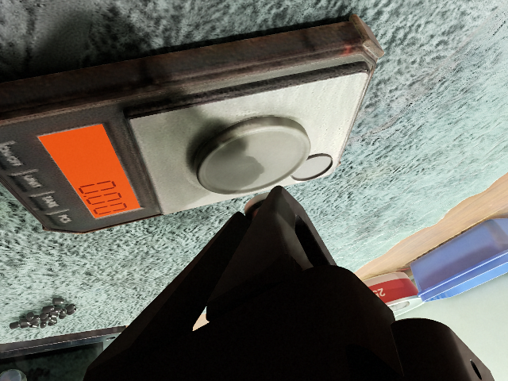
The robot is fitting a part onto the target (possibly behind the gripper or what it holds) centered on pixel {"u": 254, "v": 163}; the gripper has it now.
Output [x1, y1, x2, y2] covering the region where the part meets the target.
[170, 80, 370, 280]
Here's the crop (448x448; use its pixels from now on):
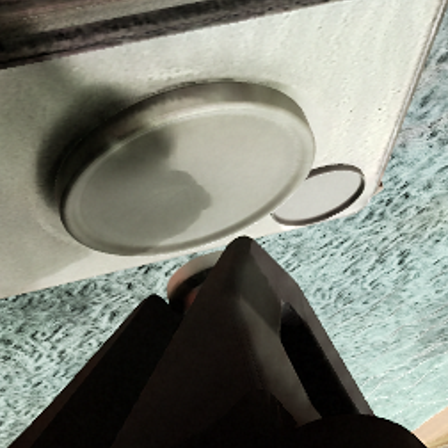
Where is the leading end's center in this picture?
[215, 279]
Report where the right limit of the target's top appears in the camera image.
[316, 143]
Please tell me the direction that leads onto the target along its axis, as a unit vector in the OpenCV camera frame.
[-0.27, -0.85, 0.45]
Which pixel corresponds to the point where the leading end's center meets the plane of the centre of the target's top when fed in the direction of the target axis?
[186, 194]
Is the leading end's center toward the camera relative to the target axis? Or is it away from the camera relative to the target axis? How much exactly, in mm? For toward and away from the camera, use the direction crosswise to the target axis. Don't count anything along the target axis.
Away, 2.6 mm
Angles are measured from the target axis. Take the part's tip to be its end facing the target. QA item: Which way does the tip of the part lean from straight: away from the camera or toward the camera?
The tip leans 8° away from the camera.
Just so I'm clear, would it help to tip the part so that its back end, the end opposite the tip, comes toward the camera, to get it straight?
No
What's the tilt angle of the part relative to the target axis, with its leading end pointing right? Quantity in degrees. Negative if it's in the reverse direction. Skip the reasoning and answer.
1
